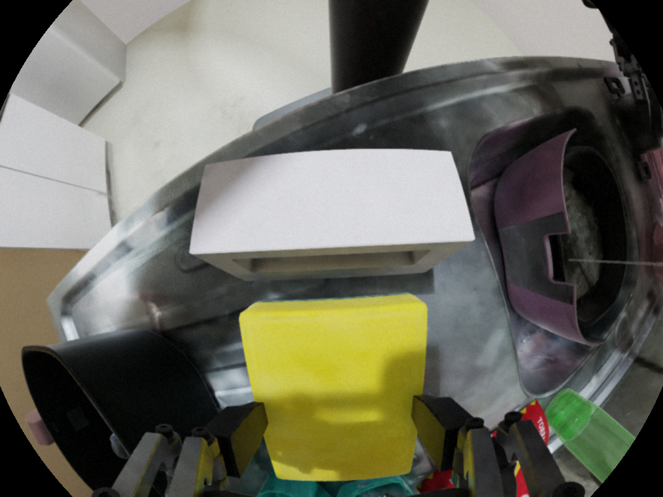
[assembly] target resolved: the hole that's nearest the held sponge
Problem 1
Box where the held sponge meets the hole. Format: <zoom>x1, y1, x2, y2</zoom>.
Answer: <zoom>100, 107, 490, 497</zoom>
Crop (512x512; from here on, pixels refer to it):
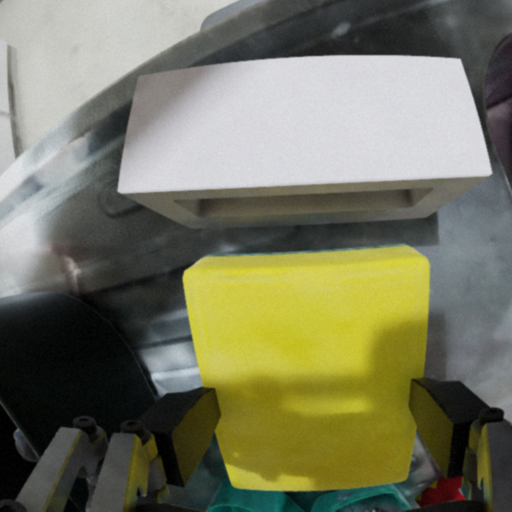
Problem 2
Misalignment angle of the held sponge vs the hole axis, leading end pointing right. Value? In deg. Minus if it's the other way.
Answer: -1
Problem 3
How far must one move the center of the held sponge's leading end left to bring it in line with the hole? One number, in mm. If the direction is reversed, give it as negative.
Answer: -0.3
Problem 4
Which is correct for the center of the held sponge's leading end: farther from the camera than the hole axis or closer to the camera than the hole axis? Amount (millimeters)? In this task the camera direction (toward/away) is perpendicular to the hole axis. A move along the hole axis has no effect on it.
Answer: Farther, 0.5 mm
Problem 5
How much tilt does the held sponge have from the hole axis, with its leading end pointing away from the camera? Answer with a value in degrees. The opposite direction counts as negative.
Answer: -19
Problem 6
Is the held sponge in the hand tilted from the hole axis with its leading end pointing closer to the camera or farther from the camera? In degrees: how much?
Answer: Closer, 19 degrees
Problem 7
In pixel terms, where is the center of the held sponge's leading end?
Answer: (304, 257)
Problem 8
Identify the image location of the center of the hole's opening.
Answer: (303, 205)
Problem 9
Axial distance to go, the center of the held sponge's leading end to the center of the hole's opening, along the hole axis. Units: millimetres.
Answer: 18.7 mm
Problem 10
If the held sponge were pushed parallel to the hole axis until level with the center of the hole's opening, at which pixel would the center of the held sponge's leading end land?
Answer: (302, 205)
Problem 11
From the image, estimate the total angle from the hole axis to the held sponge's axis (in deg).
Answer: 19 degrees
